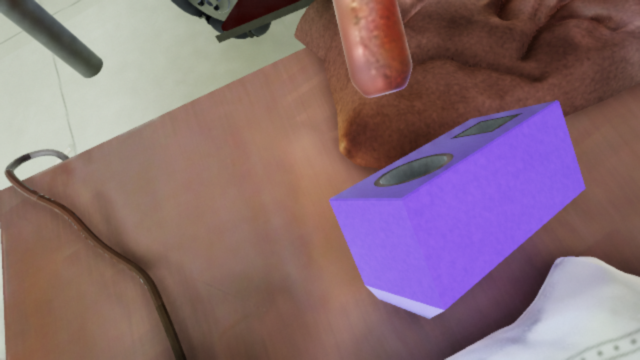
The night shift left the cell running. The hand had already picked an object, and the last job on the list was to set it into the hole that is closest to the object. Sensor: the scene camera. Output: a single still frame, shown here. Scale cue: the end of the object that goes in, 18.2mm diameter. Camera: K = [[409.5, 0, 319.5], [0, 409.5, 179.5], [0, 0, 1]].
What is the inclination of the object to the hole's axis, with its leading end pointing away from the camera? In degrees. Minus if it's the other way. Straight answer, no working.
-5

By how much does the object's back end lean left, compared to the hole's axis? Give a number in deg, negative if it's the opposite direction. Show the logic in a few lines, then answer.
Leading end at (386, 93)
20 mm back along its center line: (370, 25)
If it were straight, that would be at (360, 27)
The difference has a component of 9.7 px right
At about 3.59 px/mm, that's 9.7 / 3.59 = 2.7 mm
Its back end leans asin(2.7 / 20) = 8° that way, so its leading end points left
Answer: -8

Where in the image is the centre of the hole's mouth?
(412, 169)

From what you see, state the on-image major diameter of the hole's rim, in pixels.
71 px

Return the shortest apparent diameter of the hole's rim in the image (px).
16 px

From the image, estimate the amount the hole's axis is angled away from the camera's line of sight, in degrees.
77°

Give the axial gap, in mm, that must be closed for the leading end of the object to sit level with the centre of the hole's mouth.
24.5 mm

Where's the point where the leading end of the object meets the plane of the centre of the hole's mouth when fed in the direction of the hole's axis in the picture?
(415, 169)
